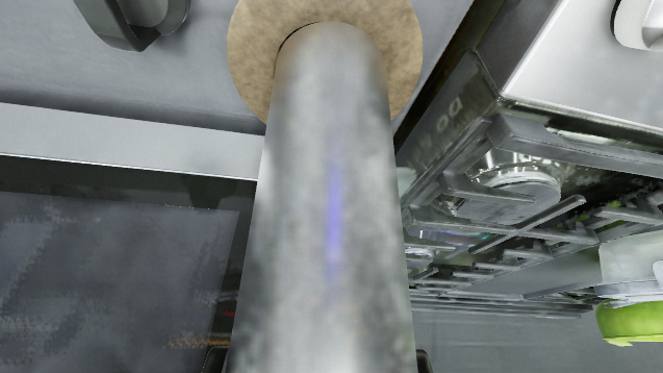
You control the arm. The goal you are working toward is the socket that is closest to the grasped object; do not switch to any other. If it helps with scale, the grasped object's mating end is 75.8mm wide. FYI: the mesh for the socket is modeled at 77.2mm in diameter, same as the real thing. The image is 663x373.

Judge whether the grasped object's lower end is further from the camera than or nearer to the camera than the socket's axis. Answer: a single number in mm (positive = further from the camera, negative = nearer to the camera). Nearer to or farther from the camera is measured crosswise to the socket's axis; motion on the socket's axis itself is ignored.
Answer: -7.9
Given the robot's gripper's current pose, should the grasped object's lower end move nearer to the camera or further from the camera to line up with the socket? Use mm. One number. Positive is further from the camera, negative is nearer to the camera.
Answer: 7.9
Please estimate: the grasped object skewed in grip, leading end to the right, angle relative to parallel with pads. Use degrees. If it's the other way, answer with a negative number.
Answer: 0
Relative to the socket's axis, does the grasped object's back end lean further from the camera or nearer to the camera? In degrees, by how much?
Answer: 9° further
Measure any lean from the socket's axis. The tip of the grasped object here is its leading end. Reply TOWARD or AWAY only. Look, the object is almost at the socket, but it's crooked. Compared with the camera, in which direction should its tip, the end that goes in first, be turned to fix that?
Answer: AWAY
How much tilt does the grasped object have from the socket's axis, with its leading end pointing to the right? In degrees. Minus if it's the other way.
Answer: 1
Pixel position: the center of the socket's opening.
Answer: (325, 79)
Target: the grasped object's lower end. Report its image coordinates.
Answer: (330, 75)
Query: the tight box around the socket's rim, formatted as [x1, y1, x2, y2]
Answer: [273, 22, 377, 120]
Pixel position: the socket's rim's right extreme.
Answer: (376, 80)
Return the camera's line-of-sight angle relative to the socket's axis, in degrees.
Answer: 32
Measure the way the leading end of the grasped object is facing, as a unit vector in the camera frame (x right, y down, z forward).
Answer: [0.02, -0.90, 0.43]
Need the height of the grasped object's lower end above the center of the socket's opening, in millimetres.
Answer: 7.2
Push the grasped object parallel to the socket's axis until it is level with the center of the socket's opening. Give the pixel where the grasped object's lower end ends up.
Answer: (330, 69)
